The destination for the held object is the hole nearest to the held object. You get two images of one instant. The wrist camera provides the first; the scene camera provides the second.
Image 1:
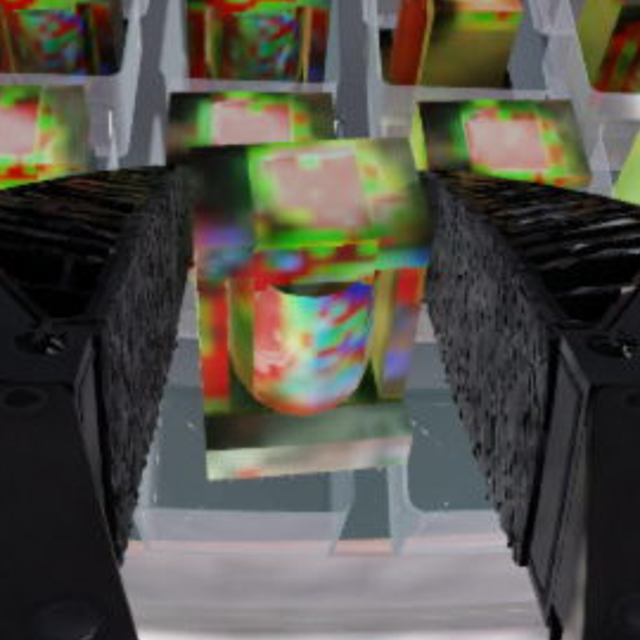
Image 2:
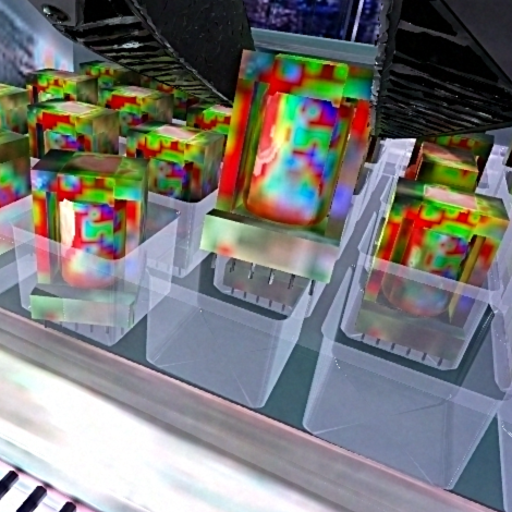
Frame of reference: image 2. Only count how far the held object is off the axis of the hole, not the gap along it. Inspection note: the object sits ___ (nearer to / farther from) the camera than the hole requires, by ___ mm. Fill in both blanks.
Nearer to, 3.3 mm
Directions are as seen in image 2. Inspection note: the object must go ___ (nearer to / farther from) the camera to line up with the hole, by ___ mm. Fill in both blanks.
Farther from, 3.3 mm
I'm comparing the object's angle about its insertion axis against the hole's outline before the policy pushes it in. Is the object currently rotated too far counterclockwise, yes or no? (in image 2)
Yes.
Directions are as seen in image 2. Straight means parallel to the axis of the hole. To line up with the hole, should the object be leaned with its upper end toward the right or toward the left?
Its upper end should be leaned toward the left.
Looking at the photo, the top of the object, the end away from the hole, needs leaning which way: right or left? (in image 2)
left
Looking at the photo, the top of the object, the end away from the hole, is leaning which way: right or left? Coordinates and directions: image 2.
right
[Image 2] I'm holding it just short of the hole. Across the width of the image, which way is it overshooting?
To the right.
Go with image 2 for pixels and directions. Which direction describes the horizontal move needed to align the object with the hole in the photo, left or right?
Left
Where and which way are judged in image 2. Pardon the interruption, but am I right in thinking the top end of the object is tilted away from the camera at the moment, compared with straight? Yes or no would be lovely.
Yes
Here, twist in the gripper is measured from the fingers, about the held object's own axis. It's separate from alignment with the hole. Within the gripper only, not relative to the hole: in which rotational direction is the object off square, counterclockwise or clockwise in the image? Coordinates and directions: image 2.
Counterclockwise
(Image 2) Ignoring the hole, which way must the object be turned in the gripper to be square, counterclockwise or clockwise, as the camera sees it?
It must be turned clockwise in the gripper.
